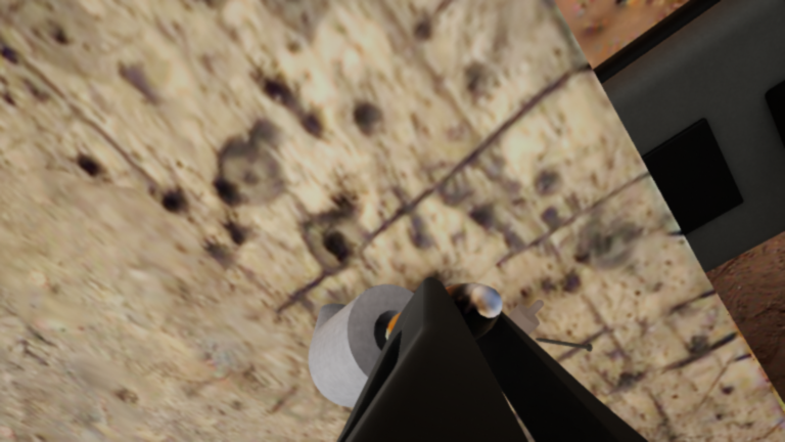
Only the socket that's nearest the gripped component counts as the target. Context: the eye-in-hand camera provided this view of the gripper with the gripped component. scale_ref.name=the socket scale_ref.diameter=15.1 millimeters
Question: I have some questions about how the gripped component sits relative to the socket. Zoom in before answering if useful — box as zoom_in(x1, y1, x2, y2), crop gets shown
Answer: zoom_in(300, 180, 540, 420)
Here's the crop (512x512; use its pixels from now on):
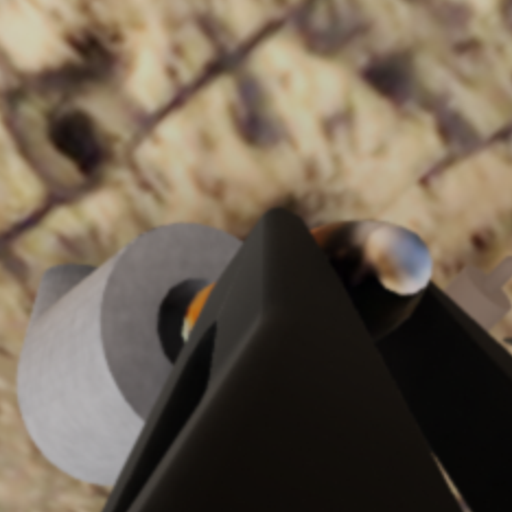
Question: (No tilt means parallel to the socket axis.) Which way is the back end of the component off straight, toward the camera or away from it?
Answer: Toward the camera, by 13°.
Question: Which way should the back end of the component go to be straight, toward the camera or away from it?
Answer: Away from the camera, by 13°.
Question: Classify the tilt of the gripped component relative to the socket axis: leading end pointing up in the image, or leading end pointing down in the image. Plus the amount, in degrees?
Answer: Up, 2 degrees
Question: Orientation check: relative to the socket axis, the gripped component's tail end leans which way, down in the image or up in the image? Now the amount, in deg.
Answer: Down, 2 degrees
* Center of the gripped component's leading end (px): [228, 331]
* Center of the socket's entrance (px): [204, 329]
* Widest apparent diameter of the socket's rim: 109 px
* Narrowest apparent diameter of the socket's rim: 88 px
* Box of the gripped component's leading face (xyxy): [182, 282, 273, 382]
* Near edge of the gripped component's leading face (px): [186, 353]
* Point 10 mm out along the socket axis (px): [240, 310]
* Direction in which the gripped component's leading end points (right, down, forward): [-0.30, 0.37, 0.88]
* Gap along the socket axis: 6 mm
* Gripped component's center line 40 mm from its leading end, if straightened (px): [424, 230]
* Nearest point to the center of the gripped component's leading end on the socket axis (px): [223, 319]
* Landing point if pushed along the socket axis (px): [209, 341]
